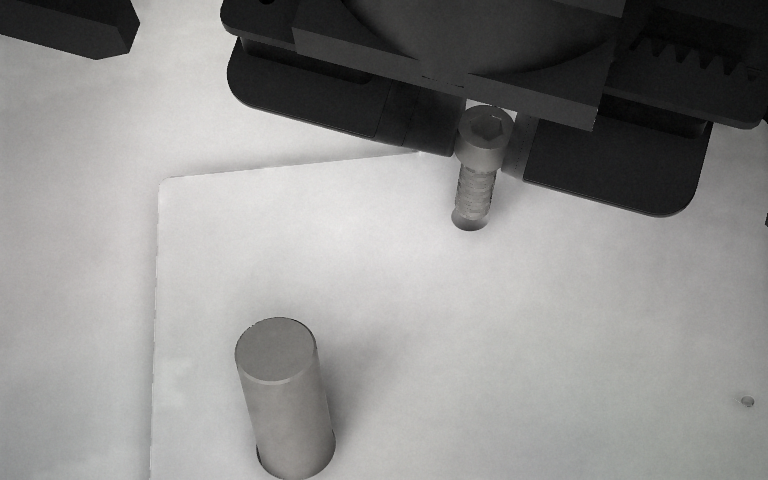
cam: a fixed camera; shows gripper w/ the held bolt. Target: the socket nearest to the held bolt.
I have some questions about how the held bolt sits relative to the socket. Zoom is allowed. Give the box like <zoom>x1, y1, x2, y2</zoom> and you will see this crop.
<zoom>380, 100, 590, 310</zoom>
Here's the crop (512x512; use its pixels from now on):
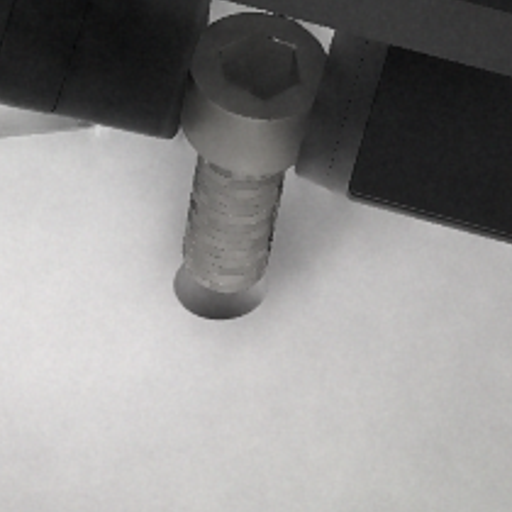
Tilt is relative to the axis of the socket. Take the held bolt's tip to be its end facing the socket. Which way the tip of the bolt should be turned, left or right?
It should be turned to the right.
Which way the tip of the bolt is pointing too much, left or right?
It points too much to the left.
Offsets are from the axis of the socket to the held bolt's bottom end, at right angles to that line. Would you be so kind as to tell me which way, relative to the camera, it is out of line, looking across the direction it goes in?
Toward the camera
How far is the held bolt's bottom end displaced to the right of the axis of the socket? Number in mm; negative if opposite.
0.4
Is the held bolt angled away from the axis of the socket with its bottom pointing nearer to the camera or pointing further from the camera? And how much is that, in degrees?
3° further
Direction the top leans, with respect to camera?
Toward the camera.
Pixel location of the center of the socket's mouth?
(221, 282)
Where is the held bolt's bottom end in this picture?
(224, 258)
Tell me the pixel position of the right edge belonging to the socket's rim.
(267, 280)
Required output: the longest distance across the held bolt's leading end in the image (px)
87
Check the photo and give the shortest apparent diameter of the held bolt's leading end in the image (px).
68
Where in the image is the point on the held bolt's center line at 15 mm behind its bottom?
(242, 158)
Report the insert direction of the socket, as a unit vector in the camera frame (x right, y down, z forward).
[0.07, 0.63, 0.77]
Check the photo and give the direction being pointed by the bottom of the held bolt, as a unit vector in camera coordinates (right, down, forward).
[-0.07, 0.59, 0.80]
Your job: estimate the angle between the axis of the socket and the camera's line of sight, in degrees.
40
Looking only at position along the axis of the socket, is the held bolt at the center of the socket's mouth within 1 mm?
no
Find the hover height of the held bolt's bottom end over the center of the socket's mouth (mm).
8.1
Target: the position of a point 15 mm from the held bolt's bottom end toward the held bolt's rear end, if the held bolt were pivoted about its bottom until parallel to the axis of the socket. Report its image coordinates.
(219, 152)
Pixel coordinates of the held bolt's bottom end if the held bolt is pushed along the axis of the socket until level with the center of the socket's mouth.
(226, 312)
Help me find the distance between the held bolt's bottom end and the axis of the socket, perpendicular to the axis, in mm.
3.9
